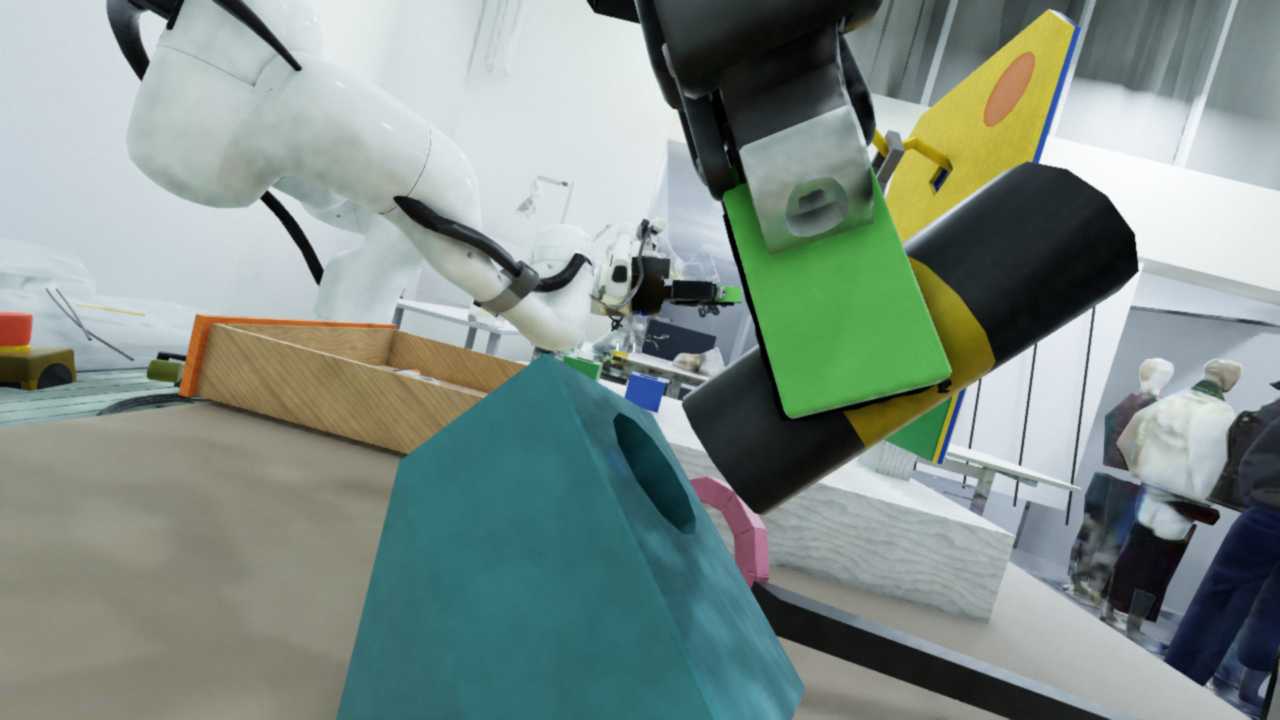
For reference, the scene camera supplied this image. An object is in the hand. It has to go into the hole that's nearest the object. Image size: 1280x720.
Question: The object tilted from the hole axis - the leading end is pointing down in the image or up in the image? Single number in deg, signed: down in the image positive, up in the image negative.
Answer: 1
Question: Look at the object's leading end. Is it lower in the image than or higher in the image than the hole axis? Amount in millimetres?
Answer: Lower, 4 mm
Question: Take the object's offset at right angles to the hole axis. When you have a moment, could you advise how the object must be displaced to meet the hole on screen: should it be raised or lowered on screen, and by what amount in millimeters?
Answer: Raised, 4 mm
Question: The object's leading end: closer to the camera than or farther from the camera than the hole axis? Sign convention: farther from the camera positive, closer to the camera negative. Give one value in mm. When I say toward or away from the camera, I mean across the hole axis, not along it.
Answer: 2
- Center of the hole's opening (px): (655,471)
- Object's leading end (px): (721,454)
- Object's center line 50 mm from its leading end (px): (954,298)
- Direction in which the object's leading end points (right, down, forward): [-0.80, 0.58, 0.17]
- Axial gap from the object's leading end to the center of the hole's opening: 12 mm
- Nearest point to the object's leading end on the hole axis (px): (707,436)
